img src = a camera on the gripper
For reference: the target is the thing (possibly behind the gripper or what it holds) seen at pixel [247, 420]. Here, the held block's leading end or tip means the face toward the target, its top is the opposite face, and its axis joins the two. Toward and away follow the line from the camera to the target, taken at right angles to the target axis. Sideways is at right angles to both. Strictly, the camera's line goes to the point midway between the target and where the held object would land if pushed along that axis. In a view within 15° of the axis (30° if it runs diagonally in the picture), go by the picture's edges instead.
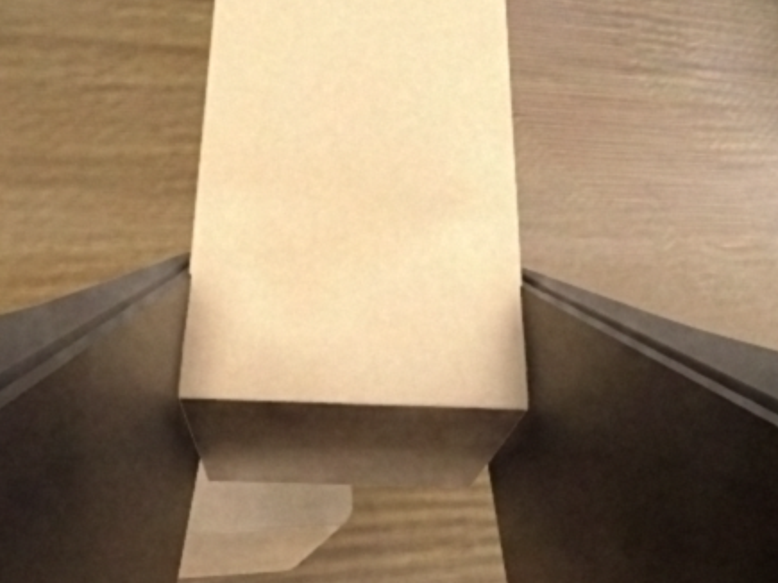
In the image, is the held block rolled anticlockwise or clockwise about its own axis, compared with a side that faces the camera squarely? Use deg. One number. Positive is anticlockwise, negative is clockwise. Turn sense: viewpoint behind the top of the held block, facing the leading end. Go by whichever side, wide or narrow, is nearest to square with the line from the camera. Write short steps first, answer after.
Across its leading end, its midline runs from [227, 232] to [462, 242]
Square to the camera, that would run from [227, 224] to [462, 249]
So it's rolled about 4° anticlockwise
So: 4
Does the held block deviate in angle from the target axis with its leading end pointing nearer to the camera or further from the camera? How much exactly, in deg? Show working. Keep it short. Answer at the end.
Leading end at [345, 237]
20 mm back along its center line: [355, 145]
If it were straight, that would be at [401, 140]
The difference has a component of 24.2 px nearer to the camera
At about 7.3 px/mm, that's 24.2 / 7.3 = 3.3 mm
Its top leans asin(3.3 / 20) = 9° that way, so its leading end points further from the camera
So: further, 9 degrees
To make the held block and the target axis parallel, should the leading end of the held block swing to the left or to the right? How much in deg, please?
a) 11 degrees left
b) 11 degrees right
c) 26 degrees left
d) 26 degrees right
a
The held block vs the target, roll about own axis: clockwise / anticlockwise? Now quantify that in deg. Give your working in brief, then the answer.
Across its leading end, its midline runs from [227, 232] to [462, 242]
Matched to the target, that would run from [226, 245] to [461, 229]
So it's rolled about 7° clockwise
So: clockwise, 7 degrees
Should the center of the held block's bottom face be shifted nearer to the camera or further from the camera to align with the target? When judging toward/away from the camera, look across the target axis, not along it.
nearer
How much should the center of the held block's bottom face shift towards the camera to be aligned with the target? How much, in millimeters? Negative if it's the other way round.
16.1
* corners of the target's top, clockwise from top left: [139, 317], [334, 322], [358, 526], [145, 536]
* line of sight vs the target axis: 23 degrees
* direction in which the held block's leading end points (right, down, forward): [-0.07, 0.39, 0.92]
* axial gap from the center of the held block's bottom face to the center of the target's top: 26.3 mm
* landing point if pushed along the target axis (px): [293, 328]
